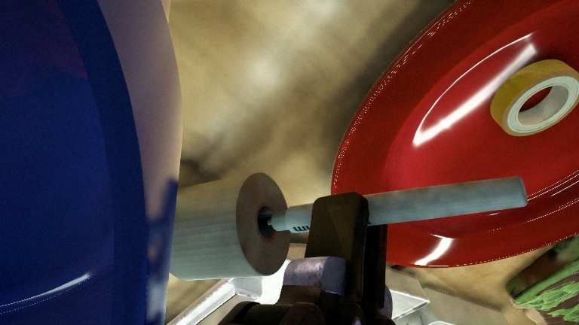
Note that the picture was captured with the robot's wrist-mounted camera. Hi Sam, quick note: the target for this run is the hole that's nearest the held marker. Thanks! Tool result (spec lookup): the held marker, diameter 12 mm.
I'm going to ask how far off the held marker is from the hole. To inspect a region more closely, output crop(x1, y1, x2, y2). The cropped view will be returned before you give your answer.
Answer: crop(240, 180, 340, 280)
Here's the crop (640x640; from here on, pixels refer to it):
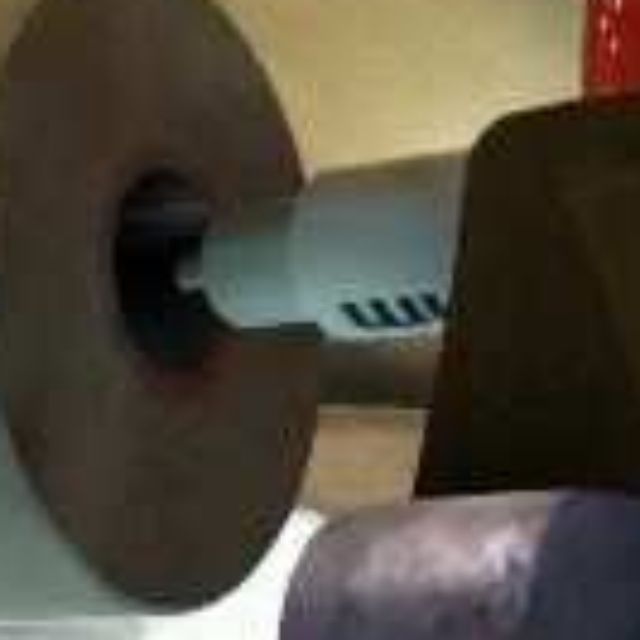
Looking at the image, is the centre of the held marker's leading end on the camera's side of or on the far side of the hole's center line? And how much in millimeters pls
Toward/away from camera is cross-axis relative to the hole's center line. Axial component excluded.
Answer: 1.0 mm to the camera's side
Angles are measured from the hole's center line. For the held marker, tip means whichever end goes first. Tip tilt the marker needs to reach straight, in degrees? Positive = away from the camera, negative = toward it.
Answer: -13°
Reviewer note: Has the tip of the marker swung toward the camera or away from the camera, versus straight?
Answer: The tip has swung 13° away from the camera.
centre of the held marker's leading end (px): (178, 273)
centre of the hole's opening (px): (170, 271)
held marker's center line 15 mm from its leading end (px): (328, 255)
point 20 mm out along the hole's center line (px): (407, 239)
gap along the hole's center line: 1.2 mm
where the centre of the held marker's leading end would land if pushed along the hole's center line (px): (164, 275)
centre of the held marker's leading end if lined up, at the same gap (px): (184, 269)
